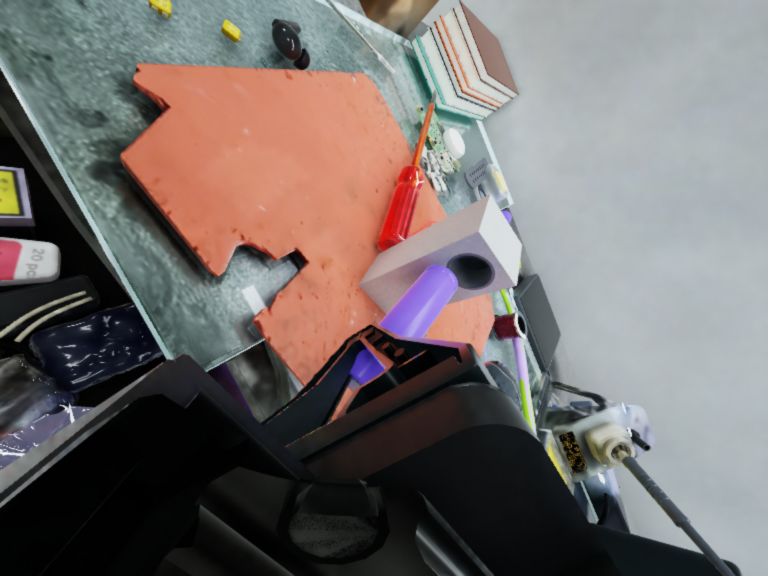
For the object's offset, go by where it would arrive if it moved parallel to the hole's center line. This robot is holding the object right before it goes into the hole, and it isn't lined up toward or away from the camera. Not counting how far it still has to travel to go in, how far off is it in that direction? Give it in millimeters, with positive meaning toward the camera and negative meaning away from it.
-5.4 mm

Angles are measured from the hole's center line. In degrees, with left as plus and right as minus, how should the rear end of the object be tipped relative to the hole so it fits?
-12°

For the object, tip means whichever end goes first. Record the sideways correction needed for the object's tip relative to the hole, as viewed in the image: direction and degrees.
Left, 12°

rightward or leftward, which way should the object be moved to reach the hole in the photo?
rightward

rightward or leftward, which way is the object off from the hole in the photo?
leftward

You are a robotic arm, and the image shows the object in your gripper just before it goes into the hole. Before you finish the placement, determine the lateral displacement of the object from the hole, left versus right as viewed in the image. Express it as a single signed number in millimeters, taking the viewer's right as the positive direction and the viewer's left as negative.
-11.6 mm
